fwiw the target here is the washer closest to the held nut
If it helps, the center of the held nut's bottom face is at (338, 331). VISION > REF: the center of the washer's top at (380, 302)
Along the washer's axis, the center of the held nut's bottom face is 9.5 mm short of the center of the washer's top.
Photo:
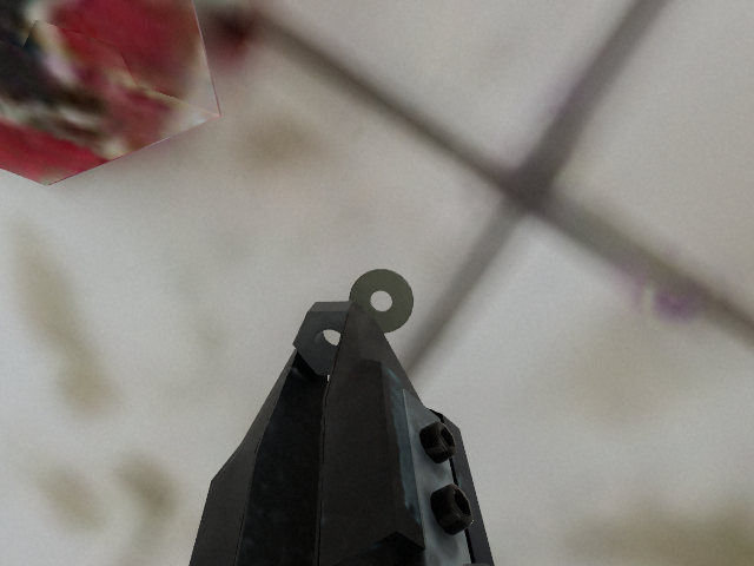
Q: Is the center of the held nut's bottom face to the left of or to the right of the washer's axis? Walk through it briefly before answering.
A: Leading end at (338, 331), washer at (380, 302)
Gap along the axis ≈ 9.5 mm
Pushed straight on, it lands at (346, 321)
Its miss has a component of 34.6 px left
Scale that way ≈ 4.02 px/mm
Offset = 34.6 / 4.02 = 8.6 mm
Final answer: Left
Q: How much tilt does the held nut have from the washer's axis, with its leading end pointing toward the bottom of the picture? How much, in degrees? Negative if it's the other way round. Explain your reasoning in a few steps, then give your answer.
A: Leading end at (338, 331)
10 mm back along its center line: (327, 349)
If it were straight, that would be at (329, 342)
The difference has a component of 7.4 px toward the bottom of the picture
At about 4.65 px/mm, that's 7.4 / 4.65 = 1.6 mm
Its tail end leans asin(1.6 / 10) = 9° that way, so its leading end points toward the top of the picture
Final answer: -9
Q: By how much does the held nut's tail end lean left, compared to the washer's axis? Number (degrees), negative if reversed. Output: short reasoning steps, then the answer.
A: Leading end at (338, 331)
10 mm back along its center line: (327, 349)
If it were straight, that would be at (329, 342)
The difference has a component of 1.8 px left
At about 4.7 px/mm, that's 1.8 / 4.7 = 0.4 mm
Its tail end leans asin(0.4 / 10) = 2° that way, so its leading end points right
Final answer: 2
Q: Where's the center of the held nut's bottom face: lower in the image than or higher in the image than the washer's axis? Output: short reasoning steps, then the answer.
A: Leading end at (338, 331), washer at (380, 302)
Gap along the axis ≈ 9.5 mm
Pushed straight on, it lands at (346, 321)
Its miss has a component of 20.5 px toward the bottom of the picture
Scale that way ≈ 3.99 px/mm
Offset = 20.5 / 3.99 = 5.1 mm
Final answer: Lower
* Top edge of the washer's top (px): (380, 269)
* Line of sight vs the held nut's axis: 27°
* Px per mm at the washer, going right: 4.1
